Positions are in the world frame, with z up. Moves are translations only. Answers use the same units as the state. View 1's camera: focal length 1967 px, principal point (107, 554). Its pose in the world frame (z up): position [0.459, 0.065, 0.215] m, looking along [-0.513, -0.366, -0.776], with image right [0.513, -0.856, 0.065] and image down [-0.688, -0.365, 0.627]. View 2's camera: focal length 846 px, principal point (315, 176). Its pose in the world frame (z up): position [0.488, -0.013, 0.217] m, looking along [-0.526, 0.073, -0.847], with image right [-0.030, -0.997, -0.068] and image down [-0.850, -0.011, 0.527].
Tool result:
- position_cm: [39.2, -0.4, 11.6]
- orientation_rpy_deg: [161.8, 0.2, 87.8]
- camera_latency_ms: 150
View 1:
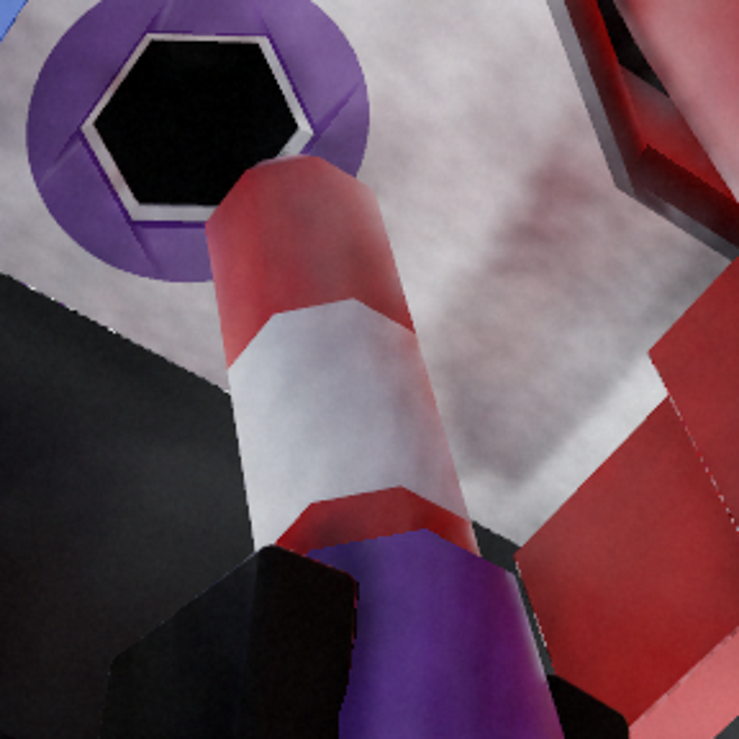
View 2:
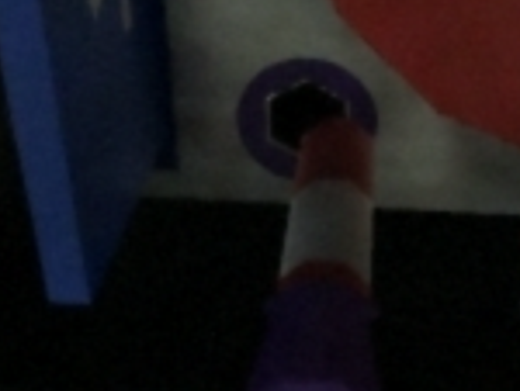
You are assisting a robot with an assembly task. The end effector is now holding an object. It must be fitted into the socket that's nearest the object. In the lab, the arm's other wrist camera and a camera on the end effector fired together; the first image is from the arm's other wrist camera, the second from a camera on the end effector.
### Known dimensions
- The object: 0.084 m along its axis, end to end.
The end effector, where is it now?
[39.2, -0.4, 11.6]
